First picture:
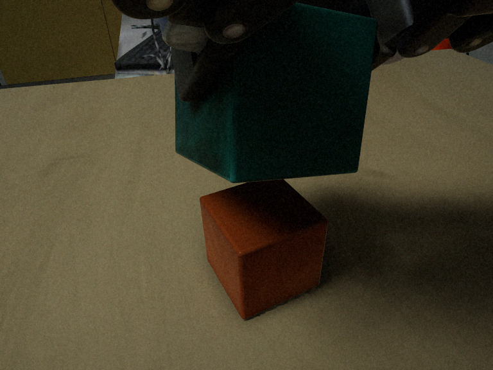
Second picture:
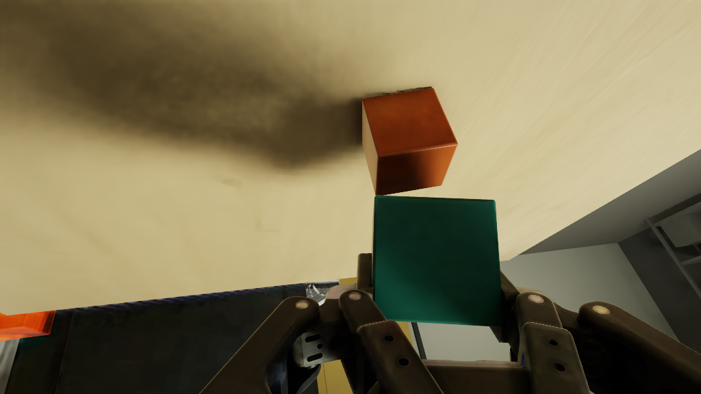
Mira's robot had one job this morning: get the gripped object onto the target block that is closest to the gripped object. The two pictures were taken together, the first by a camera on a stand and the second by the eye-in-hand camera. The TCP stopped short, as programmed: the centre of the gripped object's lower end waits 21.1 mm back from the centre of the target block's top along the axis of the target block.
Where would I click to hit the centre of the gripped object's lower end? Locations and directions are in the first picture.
x=261, y=162
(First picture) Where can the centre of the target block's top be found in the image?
x=260, y=207
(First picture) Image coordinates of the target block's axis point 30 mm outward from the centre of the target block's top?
x=260, y=141
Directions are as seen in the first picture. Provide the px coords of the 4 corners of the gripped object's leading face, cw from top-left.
x=174, y=153, x=279, y=149, x=359, y=173, x=230, y=184
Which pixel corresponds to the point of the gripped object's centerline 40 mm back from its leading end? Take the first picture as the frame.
x=269, y=49
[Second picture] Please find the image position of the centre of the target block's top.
x=413, y=173
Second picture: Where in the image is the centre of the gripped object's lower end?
x=425, y=208
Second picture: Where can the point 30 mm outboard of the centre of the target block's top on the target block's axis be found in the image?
x=430, y=224
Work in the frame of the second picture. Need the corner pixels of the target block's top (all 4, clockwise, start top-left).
x=378, y=156, x=460, y=143, x=442, y=186, x=374, y=197
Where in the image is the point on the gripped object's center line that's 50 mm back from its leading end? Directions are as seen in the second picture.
x=425, y=316
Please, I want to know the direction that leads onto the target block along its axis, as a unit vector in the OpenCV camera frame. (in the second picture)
[-0.18, -0.86, 0.49]
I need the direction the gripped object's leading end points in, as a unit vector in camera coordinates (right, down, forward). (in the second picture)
[0.05, -0.97, 0.24]
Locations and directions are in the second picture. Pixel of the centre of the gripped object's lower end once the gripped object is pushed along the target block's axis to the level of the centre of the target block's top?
x=413, y=173
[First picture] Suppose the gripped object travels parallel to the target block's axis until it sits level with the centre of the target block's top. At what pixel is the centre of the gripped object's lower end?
x=261, y=207
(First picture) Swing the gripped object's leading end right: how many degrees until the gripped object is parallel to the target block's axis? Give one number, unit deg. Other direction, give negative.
4
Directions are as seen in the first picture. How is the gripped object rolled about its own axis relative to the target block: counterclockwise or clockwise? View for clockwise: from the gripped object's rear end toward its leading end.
Counterclockwise
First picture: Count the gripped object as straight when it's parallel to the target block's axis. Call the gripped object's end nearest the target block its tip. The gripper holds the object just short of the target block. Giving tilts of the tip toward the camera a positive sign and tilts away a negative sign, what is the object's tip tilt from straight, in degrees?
+20°
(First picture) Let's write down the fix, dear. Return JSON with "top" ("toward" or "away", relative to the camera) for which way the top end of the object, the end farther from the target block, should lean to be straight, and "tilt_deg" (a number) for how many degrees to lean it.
{"top": "toward", "tilt_deg": 20}
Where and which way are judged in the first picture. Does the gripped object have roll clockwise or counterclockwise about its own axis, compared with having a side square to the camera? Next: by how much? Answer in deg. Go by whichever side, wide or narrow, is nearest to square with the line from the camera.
Counterclockwise, 32 degrees
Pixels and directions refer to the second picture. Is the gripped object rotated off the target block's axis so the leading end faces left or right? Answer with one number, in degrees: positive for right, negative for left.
17
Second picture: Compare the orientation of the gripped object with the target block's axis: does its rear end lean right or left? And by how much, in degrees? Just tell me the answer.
Left, 17 degrees
